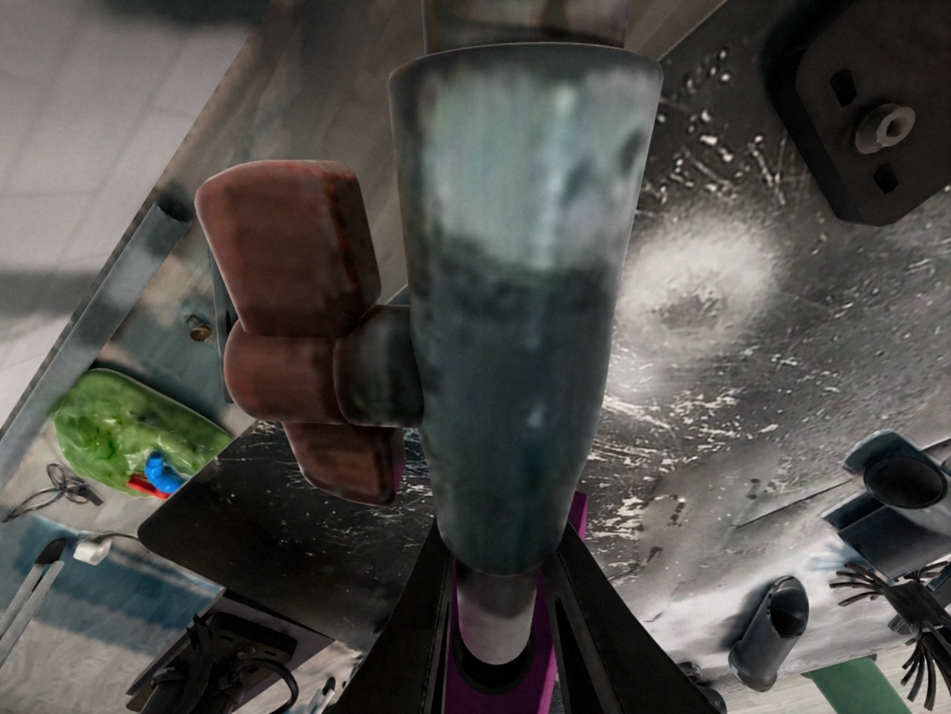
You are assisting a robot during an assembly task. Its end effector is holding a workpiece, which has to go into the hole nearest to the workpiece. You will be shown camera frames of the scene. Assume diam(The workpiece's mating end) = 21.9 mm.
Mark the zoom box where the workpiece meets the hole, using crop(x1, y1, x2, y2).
crop(350, 364, 700, 714)
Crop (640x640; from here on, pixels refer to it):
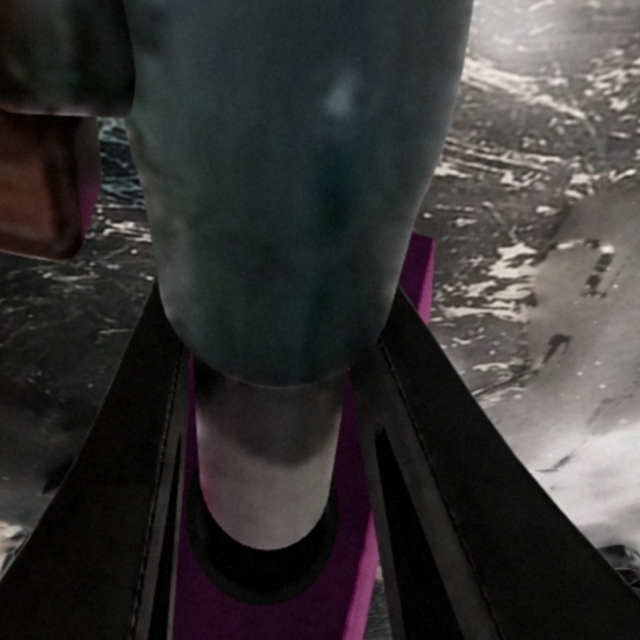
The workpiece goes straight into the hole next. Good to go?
Not yet. Swing the workpiece's rear end 6° to the left and 3° away from the viewer, pivoting on its leading end. Shift the workpiece 1.6 mm to the left and 4.2 mm away from the viewer. Then guide it straight in.
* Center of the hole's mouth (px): (261, 503)
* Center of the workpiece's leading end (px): (264, 467)
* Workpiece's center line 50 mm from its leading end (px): (271, 279)
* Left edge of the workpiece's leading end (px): (200, 479)
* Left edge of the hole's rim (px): (196, 519)
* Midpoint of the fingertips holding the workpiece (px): (268, 287)
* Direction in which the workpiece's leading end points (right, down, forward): [0.01, 0.87, 0.50]
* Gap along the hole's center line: 21.5 mm
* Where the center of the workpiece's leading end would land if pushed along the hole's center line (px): (274, 528)
